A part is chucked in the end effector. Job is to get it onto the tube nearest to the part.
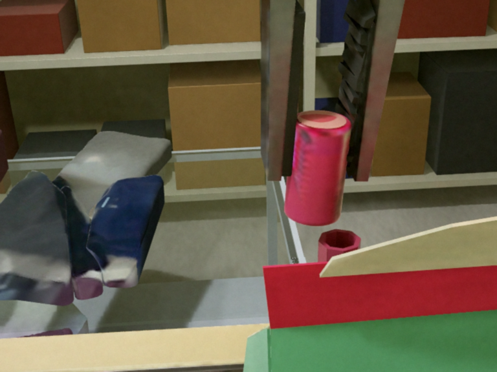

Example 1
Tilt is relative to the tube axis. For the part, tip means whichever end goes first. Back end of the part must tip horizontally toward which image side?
Left
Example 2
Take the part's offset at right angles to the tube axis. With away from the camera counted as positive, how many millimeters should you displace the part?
-2.1 mm
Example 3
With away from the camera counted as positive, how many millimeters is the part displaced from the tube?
2.1 mm
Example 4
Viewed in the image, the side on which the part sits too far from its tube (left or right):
Left
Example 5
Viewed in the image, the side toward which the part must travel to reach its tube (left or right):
Right
